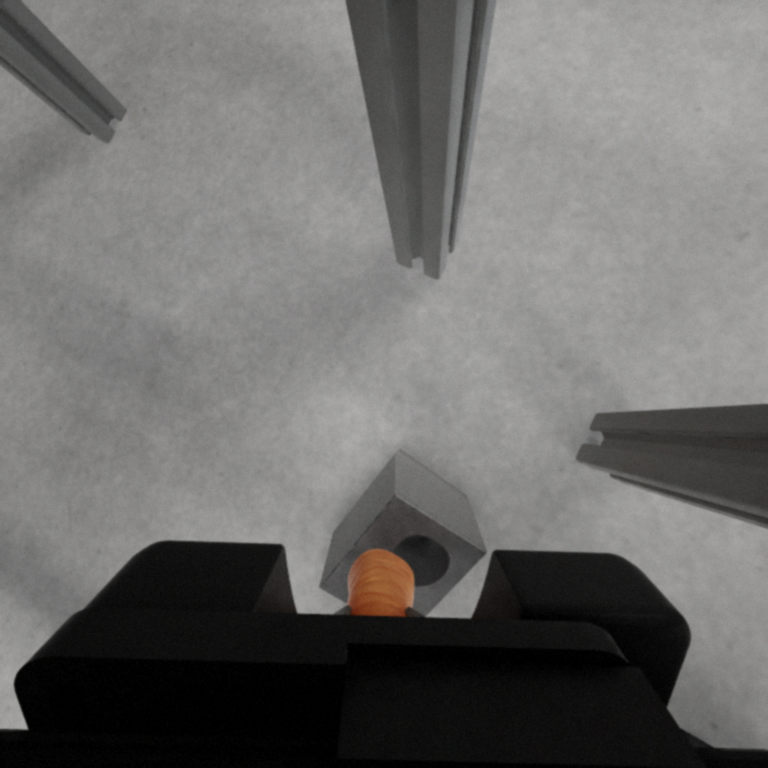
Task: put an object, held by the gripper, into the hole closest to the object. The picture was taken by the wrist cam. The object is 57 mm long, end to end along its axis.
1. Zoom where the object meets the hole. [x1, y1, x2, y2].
[270, 420, 480, 630]
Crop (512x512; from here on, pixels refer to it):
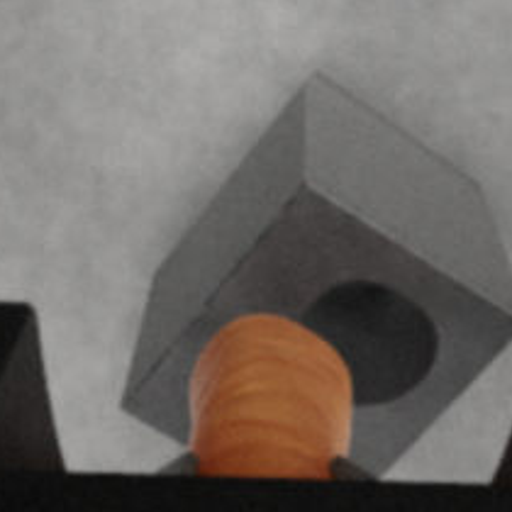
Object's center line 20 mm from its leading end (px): [263, 469]
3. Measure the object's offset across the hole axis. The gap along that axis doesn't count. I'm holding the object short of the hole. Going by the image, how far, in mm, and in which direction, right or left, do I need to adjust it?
19.5 mm, right
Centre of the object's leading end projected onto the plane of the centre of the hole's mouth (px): [272, 304]
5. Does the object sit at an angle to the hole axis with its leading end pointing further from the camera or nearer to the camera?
Further
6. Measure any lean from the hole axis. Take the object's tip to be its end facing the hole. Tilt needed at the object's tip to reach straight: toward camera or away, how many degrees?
Toward, 5°
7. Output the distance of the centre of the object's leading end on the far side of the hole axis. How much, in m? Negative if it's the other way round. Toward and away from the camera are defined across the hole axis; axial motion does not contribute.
-0.0107
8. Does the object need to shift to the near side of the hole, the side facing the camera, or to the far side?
far
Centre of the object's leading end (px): [267, 383]
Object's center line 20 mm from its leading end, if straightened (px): [262, 477]
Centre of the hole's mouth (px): [361, 345]
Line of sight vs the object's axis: 40°
